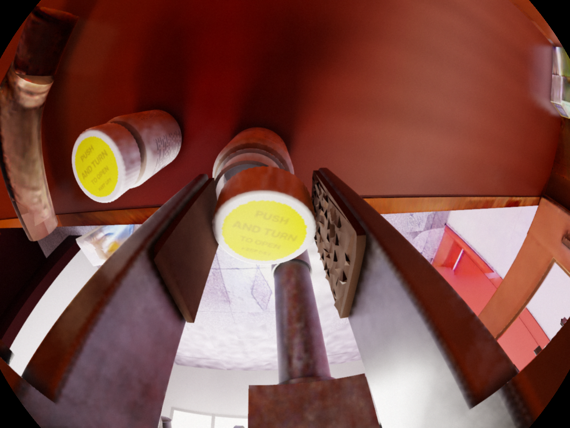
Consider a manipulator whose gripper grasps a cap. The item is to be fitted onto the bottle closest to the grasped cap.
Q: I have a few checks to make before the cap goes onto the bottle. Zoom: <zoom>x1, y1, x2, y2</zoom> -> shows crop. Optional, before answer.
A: <zoom>170, 100, 370, 300</zoom>
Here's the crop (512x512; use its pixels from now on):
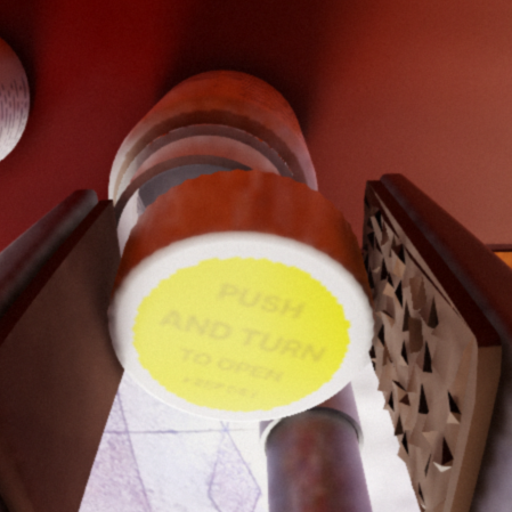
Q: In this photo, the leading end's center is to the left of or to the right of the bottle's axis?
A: right
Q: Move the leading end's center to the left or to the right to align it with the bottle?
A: left
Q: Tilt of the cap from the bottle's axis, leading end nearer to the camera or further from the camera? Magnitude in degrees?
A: nearer, 11.4 degrees
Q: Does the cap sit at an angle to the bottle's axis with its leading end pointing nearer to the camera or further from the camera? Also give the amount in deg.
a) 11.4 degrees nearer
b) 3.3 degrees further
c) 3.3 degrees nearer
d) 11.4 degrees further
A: a
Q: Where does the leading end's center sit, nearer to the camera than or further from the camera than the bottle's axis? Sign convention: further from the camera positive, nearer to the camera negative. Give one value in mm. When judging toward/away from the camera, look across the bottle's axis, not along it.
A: 2
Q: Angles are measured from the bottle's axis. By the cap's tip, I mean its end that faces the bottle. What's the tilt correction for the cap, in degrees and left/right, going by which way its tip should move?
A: 1.7° right
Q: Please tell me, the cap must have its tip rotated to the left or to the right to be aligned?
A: To the right.
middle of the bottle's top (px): (201, 248)
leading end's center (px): (242, 276)
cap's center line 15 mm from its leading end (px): (241, 344)
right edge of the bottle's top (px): (298, 260)
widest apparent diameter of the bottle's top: 192 px
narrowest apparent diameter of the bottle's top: 173 px
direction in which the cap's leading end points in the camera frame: [-0.06, -0.64, 0.76]
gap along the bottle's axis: 4 mm
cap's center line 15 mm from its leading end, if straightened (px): (240, 327)
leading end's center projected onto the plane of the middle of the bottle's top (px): (242, 265)
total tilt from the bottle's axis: 11.5 degrees
